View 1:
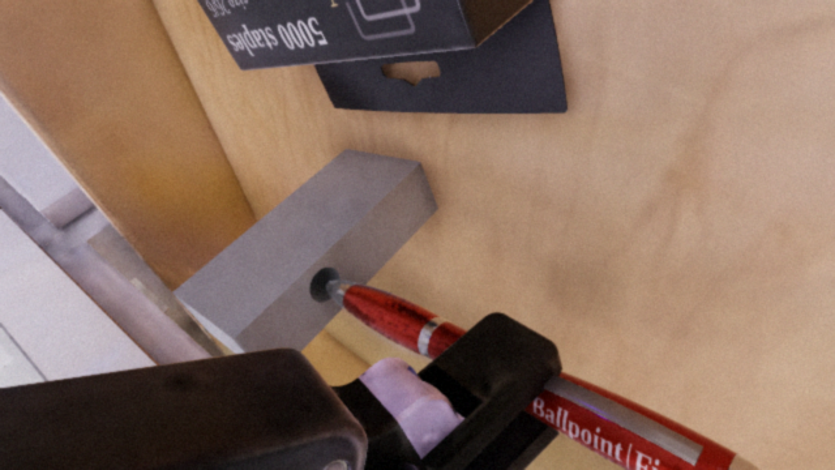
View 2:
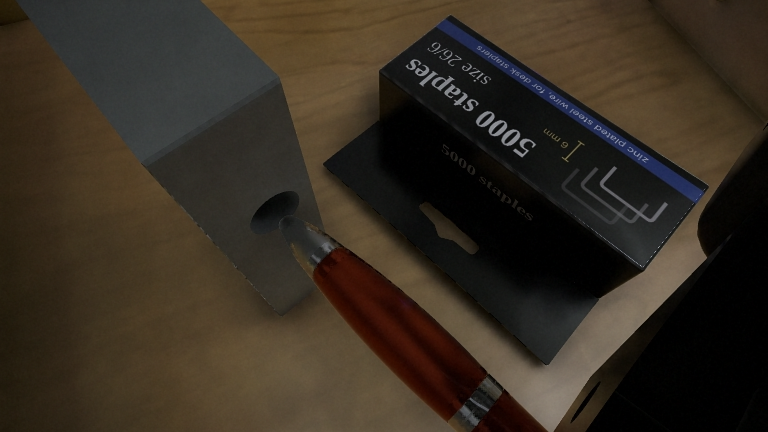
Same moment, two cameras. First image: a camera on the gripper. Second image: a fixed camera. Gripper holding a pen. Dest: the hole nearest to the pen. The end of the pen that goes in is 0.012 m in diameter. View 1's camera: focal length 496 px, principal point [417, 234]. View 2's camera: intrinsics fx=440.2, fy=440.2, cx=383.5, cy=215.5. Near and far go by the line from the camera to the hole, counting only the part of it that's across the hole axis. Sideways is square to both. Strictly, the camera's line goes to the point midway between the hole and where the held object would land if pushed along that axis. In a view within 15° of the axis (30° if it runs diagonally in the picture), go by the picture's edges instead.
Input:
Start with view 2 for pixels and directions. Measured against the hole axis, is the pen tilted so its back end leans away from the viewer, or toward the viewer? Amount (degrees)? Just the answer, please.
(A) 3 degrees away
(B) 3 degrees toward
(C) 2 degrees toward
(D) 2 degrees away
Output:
C

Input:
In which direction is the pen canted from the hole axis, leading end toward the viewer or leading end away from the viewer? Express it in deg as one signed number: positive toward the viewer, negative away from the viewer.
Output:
-2

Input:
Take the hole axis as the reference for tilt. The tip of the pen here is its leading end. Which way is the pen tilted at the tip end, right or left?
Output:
Left

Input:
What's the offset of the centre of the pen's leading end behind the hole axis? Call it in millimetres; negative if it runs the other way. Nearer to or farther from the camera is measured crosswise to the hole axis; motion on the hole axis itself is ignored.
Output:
0.4
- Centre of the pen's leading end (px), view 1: [330, 285]
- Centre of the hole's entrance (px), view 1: [325, 284]
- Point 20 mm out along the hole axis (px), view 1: [361, 302]
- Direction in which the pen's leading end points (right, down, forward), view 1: [-0.67, -0.20, 0.71]
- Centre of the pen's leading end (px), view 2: [284, 220]
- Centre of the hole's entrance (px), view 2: [275, 213]
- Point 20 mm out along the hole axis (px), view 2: [331, 276]
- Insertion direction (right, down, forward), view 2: [-0.67, -0.67, 0.33]
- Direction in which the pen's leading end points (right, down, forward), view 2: [-0.72, -0.61, 0.34]
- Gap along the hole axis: 2.7 mm
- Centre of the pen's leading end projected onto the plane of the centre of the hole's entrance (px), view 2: [277, 212]
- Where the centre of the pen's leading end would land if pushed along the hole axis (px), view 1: [325, 283]
